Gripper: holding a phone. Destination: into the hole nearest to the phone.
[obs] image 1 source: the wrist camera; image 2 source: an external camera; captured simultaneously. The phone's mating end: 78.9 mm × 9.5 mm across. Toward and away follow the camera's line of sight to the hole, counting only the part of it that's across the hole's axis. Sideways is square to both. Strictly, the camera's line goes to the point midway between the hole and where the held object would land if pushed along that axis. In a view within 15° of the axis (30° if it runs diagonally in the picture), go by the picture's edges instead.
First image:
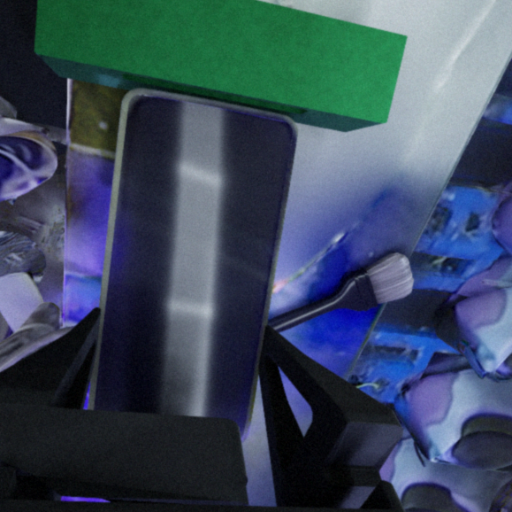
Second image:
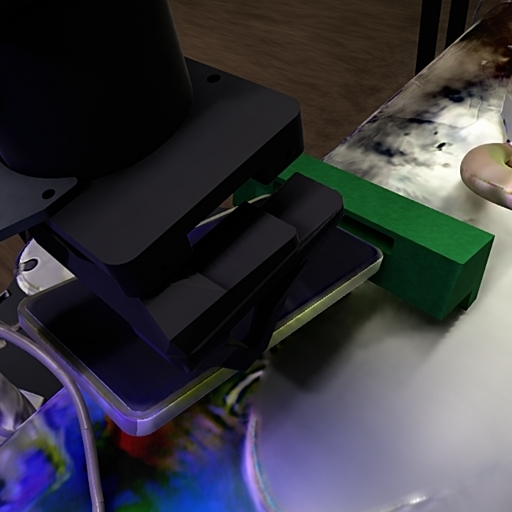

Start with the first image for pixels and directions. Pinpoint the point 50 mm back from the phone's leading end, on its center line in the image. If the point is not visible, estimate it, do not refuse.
(198, 215)
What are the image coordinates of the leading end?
(214, 102)
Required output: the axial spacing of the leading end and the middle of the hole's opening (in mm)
1.9 mm
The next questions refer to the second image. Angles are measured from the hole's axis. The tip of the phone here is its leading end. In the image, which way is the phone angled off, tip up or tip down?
Tip down
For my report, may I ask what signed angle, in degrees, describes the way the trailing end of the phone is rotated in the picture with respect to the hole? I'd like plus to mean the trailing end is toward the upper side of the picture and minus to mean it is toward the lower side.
+2°
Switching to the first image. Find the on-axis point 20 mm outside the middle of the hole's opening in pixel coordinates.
(208, 143)
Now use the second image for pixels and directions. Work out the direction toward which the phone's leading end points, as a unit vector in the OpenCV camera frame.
[0.71, -0.35, 0.61]
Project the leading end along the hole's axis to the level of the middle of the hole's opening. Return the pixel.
(326, 225)
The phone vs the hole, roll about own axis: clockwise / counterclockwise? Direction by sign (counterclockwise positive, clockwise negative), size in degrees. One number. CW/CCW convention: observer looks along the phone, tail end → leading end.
-1
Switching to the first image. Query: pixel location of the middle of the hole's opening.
(216, 94)
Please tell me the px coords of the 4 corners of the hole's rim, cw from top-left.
(120, 72), (309, 110), (300, 114), (123, 79)
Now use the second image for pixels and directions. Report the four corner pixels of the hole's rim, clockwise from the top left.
(273, 180), (395, 238), (390, 255), (271, 195)
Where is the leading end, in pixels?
(324, 226)
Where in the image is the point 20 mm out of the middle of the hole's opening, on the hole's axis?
(305, 228)
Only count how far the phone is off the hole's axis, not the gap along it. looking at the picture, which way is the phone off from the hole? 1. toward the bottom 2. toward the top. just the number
1
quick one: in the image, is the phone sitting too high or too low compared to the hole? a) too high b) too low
b
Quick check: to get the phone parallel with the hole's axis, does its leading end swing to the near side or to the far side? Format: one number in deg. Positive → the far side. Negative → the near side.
-3
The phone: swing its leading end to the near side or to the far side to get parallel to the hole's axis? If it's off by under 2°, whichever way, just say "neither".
near side
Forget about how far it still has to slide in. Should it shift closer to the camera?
Yes
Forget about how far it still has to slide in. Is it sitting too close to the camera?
No
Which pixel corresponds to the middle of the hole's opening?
(328, 215)
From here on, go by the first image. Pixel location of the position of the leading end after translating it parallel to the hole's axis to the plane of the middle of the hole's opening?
(215, 98)
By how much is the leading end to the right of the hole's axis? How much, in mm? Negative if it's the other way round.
-0.3
